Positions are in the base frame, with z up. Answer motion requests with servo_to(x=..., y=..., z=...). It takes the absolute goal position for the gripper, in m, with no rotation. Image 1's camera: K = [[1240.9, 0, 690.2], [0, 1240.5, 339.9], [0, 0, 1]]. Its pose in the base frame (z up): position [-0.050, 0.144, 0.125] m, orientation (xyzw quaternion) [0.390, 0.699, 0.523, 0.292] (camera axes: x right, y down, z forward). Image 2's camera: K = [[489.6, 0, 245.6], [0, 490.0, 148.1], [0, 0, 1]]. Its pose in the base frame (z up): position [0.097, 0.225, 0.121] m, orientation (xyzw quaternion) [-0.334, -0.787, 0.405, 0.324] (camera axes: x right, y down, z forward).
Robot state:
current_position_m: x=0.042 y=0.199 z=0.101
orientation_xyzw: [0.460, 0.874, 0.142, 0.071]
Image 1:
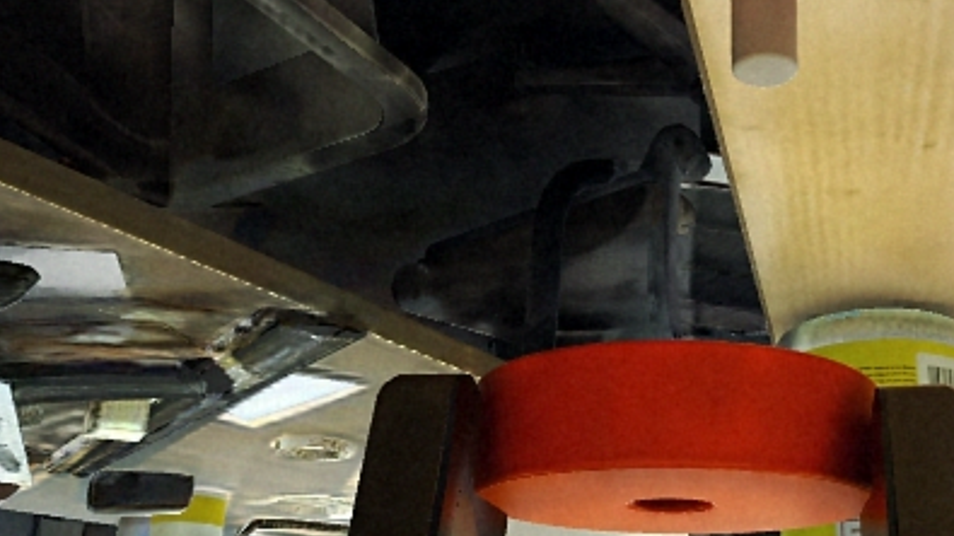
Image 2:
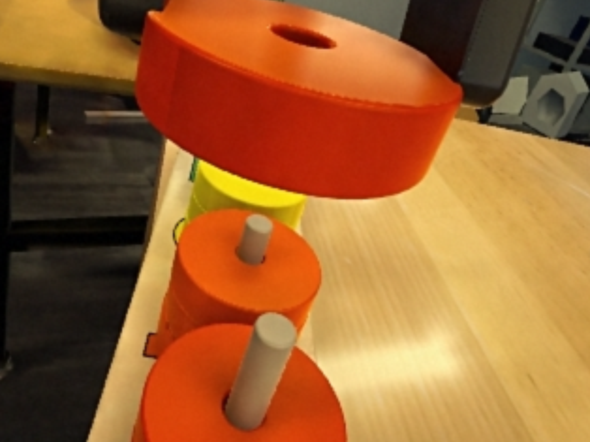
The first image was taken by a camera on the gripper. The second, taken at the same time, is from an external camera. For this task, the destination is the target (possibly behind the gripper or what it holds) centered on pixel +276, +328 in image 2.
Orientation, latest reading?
[0.460, 0.874, 0.142, 0.071]
